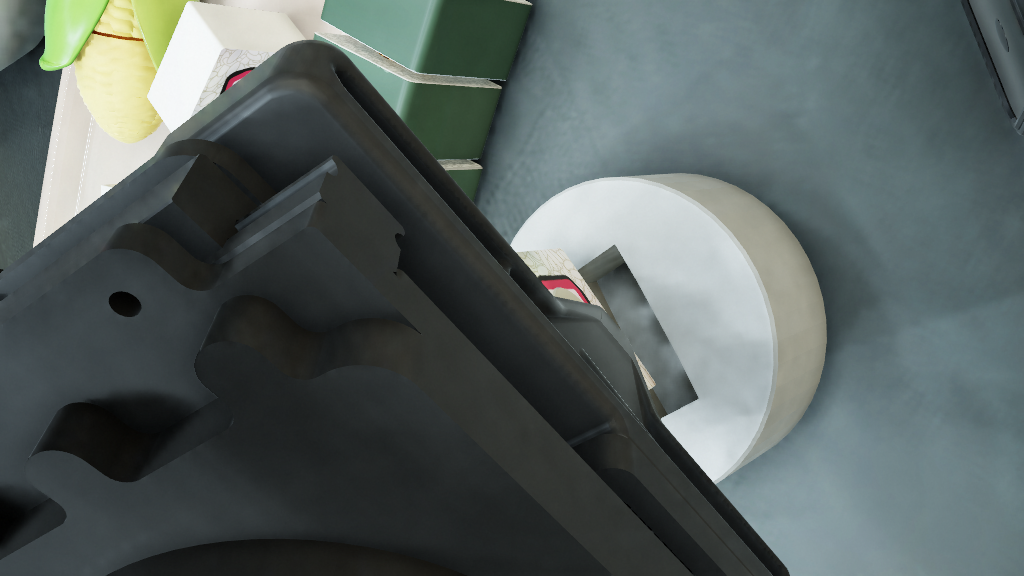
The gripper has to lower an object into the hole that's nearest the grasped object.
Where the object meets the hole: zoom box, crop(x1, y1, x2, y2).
crop(480, 170, 810, 500)
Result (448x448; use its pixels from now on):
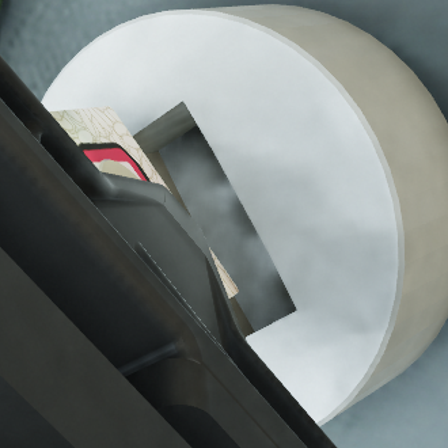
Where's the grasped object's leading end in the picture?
(124, 233)
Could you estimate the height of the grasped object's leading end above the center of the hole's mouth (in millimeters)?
6.6 mm
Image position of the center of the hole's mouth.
(187, 234)
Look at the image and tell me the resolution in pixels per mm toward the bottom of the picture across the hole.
6.1
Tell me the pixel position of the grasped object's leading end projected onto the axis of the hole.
(166, 241)
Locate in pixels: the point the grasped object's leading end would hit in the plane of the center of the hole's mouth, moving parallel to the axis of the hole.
(146, 226)
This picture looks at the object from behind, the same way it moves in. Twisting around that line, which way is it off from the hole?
Counterclockwise.
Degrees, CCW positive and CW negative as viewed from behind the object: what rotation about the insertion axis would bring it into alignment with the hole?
-5°
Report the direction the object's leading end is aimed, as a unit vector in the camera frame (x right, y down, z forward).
[0.38, -0.07, 0.92]
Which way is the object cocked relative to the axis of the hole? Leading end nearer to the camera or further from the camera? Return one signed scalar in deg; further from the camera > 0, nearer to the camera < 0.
+16
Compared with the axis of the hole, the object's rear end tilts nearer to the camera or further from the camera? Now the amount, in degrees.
nearer, 16°
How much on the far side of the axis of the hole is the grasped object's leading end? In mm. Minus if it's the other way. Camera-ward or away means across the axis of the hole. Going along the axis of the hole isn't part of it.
+7.4
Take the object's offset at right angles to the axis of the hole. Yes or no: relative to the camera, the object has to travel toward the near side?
Yes
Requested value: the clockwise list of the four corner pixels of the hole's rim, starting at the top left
(87, 167), (184, 99), (299, 309), (190, 366)
